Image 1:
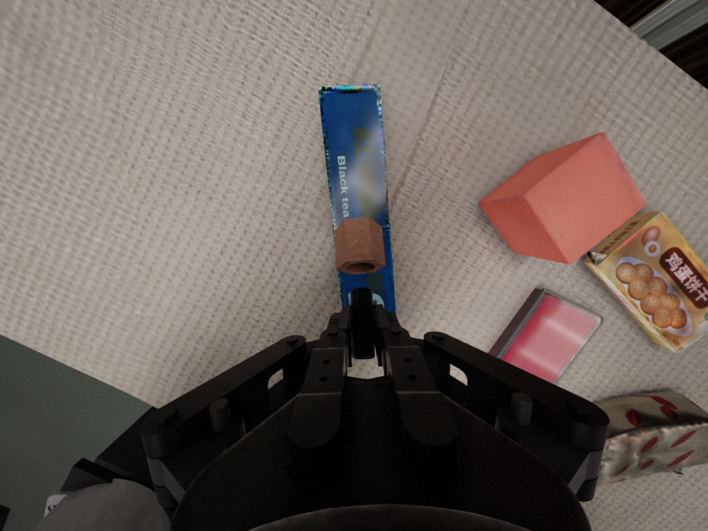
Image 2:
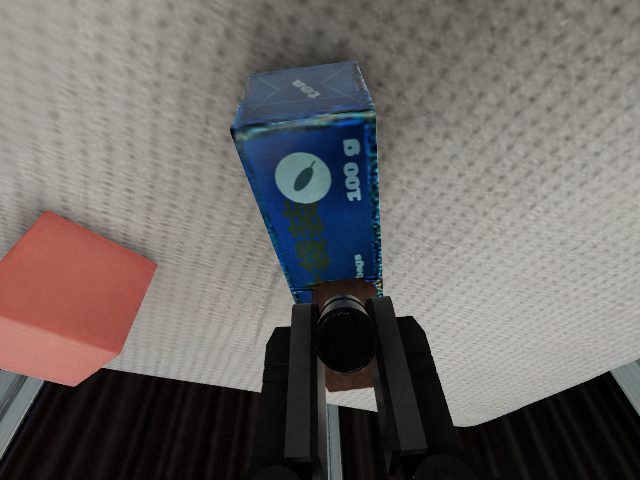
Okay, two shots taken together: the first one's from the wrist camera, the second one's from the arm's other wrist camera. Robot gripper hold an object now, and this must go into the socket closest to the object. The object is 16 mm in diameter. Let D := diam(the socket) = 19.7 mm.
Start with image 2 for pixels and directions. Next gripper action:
Swing the object's tail end 9° toward the top of the picture, pivoting on its leading end. Move the object 0.0109 m toward the bottom of the picture. Then guide it straight in.
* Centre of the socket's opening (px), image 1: [360, 267]
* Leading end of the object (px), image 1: [361, 291]
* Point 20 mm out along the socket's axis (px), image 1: [362, 296]
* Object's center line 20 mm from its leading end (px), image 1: [362, 319]
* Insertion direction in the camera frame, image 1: [-0.05, -0.94, 0.33]
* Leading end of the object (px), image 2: [343, 317]
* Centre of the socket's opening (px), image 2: [346, 348]
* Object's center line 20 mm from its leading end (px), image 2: [344, 324]
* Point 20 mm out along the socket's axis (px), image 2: [345, 351]
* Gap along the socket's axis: 0.0142 m
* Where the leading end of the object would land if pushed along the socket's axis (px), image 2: [344, 318]
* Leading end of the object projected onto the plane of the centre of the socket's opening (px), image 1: [360, 272]
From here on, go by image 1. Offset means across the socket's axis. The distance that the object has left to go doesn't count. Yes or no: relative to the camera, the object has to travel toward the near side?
Yes
